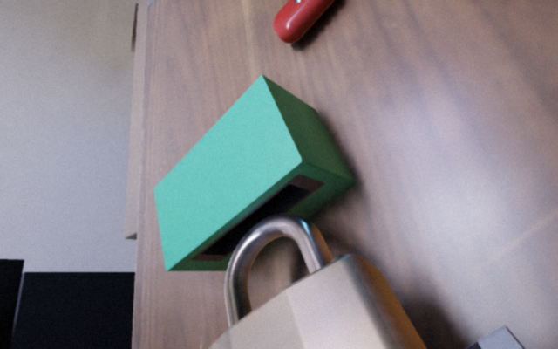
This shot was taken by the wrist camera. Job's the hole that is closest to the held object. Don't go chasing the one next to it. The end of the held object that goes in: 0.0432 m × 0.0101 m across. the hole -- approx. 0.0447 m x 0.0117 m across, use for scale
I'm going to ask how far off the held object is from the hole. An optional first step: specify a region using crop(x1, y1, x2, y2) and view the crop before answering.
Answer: crop(130, 109, 370, 349)
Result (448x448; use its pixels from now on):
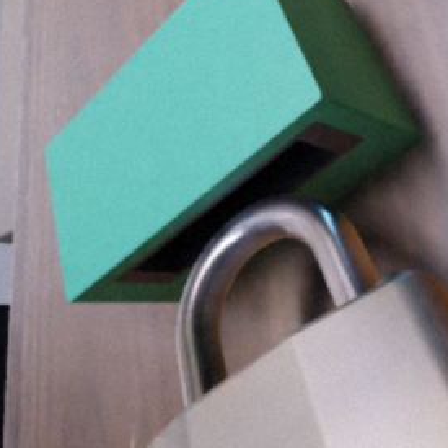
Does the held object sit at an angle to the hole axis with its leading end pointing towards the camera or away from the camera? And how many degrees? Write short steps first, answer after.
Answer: If it were straight, the held object would be seen about 66° from end-on
It's seen about 49° from end-on
Its rear end leans 66 - 49 = 17° towards the camera, so its leading end points away from the camera
Answer: away, 17°
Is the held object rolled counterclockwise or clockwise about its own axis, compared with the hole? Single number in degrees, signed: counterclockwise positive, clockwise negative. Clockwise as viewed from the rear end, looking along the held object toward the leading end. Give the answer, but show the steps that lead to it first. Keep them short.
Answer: Across its leading end, its midline runs from (212, 241) to (271, 194)
Matched to the hole, that would run from (216, 243) to (267, 191)
So it's rolled about 9° clockwise
Answer: -9
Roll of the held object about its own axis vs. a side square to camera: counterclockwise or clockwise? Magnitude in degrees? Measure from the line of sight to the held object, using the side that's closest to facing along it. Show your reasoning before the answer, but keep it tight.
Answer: Across its leading end, its midline runs from (212, 241) to (271, 194)
Square to the camera, that would run from (202, 230) to (280, 206)
So it's rolled about 30° counterclockwise
Answer: counterclockwise, 30°
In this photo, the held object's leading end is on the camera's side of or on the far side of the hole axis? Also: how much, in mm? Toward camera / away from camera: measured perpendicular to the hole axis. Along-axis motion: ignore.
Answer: camera's side, 2.0 mm
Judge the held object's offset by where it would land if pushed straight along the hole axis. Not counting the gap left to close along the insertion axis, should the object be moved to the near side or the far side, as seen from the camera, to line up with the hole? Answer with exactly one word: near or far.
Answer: far
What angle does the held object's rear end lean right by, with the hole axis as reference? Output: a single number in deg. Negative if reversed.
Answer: -1
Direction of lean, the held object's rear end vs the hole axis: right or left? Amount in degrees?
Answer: left, 1°
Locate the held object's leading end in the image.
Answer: (241, 218)
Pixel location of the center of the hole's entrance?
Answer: (230, 215)
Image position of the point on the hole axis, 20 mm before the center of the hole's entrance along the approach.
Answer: (264, 321)
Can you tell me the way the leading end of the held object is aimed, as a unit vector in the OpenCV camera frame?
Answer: [-0.26, -0.61, 0.75]
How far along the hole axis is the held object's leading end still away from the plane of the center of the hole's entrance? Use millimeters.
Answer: 2.2 mm
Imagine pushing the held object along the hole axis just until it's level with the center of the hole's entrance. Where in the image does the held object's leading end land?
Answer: (237, 207)
